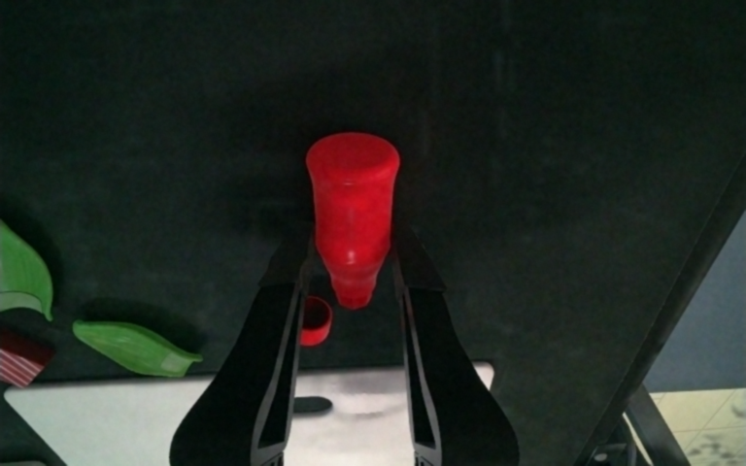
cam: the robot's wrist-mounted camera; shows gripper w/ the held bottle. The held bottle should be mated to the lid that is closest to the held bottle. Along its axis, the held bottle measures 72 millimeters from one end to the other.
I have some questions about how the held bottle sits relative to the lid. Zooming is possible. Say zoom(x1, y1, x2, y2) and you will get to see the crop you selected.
zoom(240, 190, 430, 380)
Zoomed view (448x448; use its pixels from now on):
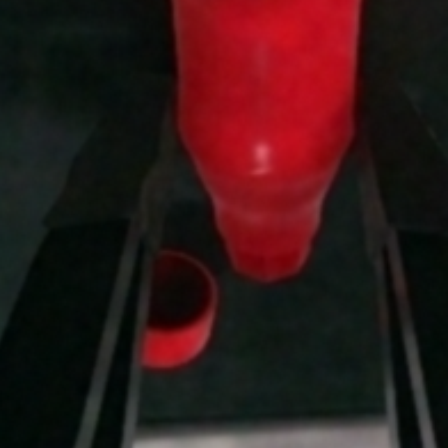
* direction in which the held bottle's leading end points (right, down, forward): [-0.03, 0.76, 0.65]
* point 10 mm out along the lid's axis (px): (170, 257)
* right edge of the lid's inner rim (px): (209, 298)
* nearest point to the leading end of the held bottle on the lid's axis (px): (173, 239)
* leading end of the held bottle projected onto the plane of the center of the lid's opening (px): (255, 298)
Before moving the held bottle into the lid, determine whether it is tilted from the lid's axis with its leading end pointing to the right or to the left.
right
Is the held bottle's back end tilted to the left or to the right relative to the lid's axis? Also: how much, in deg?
10° left
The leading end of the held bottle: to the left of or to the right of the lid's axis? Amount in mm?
18 mm right
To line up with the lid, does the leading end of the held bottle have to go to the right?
no
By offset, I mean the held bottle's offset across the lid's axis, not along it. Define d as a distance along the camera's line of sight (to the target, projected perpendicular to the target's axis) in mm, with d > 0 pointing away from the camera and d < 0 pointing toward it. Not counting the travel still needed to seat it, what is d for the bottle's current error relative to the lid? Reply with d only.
2
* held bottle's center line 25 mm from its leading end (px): (267, 152)
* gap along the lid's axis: 15 mm
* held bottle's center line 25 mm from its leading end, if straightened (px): (292, 154)
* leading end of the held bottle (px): (268, 248)
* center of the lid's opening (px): (165, 290)
